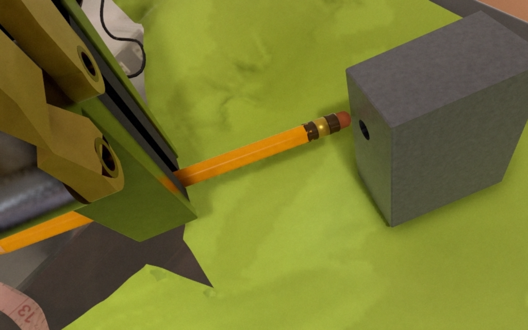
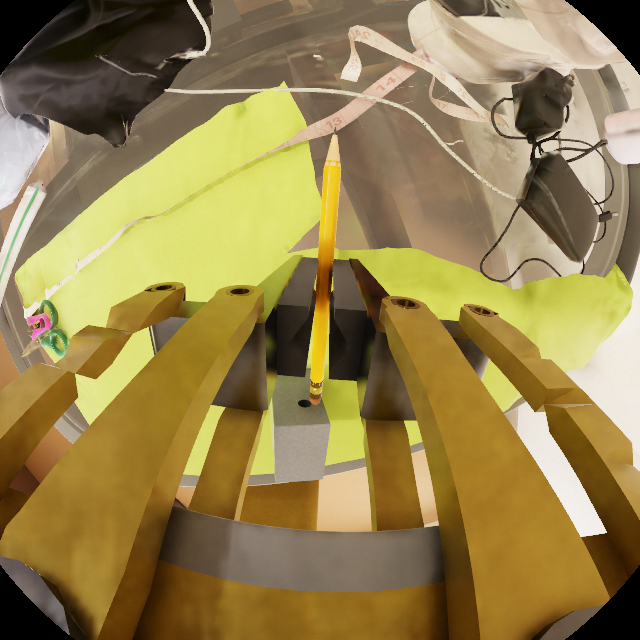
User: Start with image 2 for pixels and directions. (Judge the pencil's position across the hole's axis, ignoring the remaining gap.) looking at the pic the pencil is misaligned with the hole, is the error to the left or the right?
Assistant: to the right
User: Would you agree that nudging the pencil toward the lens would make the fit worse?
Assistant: Yes
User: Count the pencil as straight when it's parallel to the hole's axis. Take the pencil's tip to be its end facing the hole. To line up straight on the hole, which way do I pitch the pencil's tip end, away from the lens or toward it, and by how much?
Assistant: Toward the lens, 7°
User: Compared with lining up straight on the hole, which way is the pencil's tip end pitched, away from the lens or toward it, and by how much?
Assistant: Away from the lens, 7°
